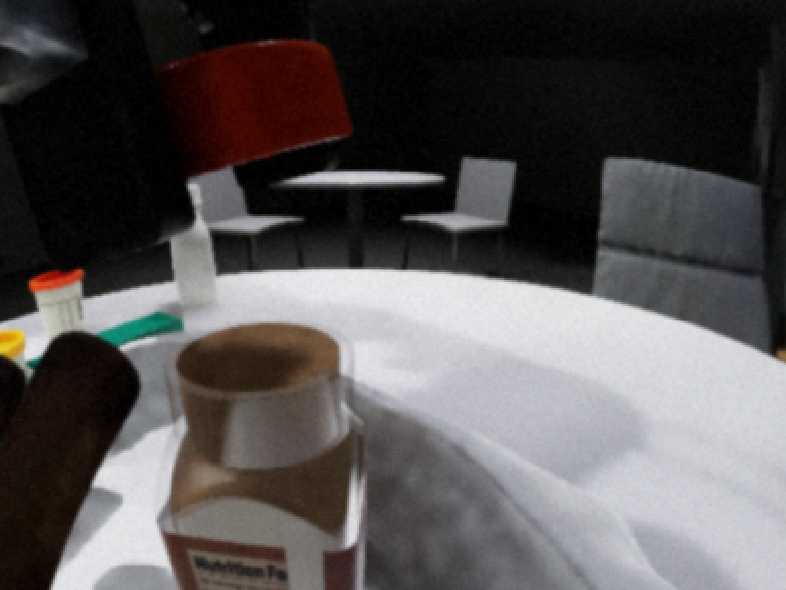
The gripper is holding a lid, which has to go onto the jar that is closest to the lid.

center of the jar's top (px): (257, 351)
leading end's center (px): (222, 168)
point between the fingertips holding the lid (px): (231, 217)
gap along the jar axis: 36 mm
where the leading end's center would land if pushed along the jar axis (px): (240, 365)

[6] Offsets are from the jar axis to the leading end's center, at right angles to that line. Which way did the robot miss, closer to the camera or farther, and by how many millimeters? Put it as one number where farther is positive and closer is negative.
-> -6 mm

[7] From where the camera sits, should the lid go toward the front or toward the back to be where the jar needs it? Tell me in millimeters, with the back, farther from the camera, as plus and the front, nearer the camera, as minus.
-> +6 mm

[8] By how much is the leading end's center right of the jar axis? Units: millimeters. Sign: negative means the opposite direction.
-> -4

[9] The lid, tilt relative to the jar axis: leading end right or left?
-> right
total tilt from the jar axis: 12°
